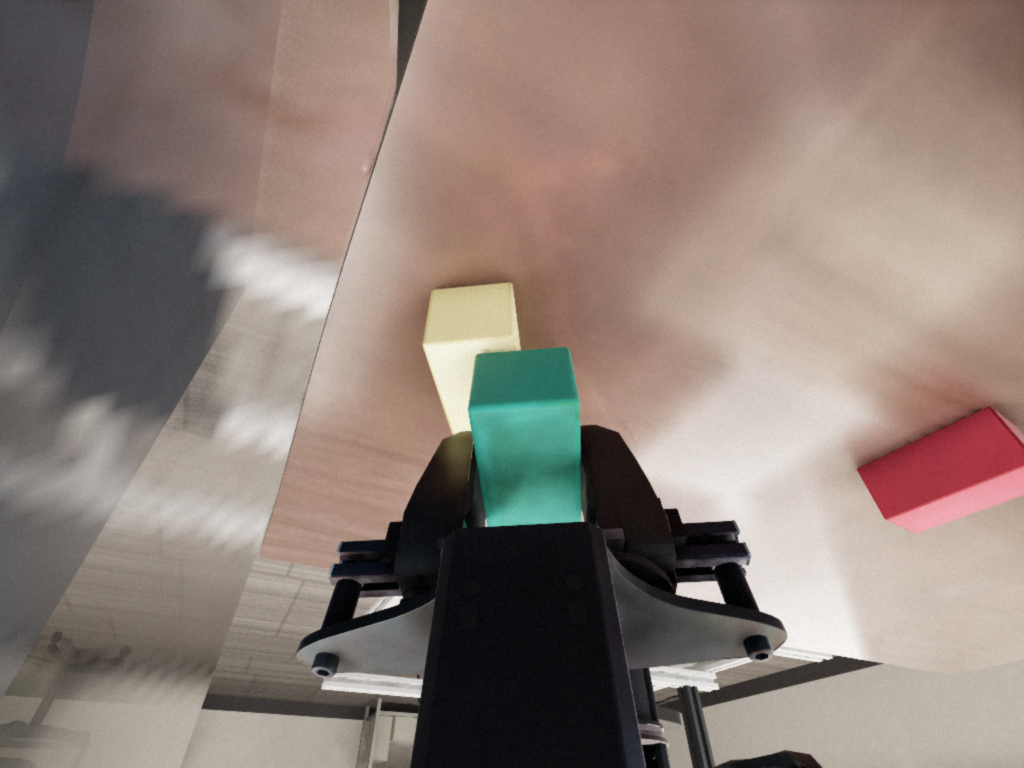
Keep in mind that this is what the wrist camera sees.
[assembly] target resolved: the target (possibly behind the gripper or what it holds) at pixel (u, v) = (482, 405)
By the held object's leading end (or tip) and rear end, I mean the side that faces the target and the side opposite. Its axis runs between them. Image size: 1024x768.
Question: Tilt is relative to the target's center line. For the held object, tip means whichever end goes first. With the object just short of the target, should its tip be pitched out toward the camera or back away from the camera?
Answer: Out toward the camera
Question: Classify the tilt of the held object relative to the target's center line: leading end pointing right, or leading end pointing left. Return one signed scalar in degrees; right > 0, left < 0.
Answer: 0.6
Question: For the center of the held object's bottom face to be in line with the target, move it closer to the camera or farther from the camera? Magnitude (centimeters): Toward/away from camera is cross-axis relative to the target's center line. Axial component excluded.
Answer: Closer, 0.07 cm
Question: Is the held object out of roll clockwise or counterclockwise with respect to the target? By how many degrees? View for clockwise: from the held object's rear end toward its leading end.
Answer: Clockwise, 1.2 degrees
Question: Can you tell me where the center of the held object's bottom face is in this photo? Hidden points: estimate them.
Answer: [528, 426]
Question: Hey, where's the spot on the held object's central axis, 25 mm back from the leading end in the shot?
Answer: [530, 479]
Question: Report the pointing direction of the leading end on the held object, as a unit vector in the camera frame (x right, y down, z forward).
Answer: [0.00, -0.55, 0.83]
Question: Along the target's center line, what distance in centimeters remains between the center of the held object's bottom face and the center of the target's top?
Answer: 0.90 cm
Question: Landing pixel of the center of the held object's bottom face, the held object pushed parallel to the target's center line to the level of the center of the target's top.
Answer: [527, 406]
